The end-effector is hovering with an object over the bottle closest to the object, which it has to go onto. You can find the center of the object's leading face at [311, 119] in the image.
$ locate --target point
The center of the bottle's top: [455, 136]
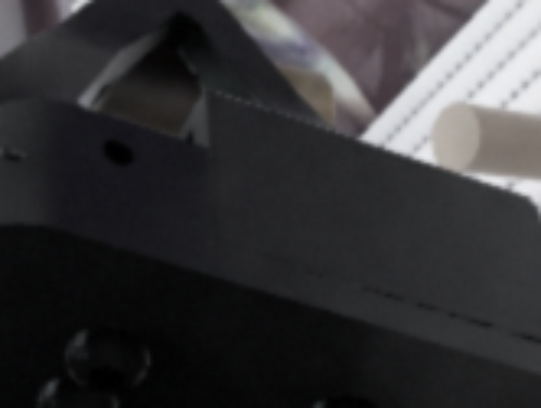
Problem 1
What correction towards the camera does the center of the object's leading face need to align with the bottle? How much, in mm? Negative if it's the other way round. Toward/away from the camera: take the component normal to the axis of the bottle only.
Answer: +5
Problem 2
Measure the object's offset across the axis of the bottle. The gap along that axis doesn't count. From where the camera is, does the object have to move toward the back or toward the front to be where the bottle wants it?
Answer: front
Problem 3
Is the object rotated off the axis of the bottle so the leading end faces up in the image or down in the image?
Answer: down
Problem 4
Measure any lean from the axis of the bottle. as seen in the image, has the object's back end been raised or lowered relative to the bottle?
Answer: it's been raised.
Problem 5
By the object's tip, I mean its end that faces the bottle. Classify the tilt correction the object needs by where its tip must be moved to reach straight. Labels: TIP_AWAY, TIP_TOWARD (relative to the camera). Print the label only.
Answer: TIP_AWAY
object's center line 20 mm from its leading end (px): [202, 95]
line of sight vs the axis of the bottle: 48.8 degrees
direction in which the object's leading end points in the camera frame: [0.92, 0.20, 0.32]
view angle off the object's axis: 60.7 degrees
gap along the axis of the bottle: 26 mm
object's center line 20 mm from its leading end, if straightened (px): [205, 106]
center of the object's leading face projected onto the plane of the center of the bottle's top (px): [435, 135]
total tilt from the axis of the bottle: 7.0 degrees
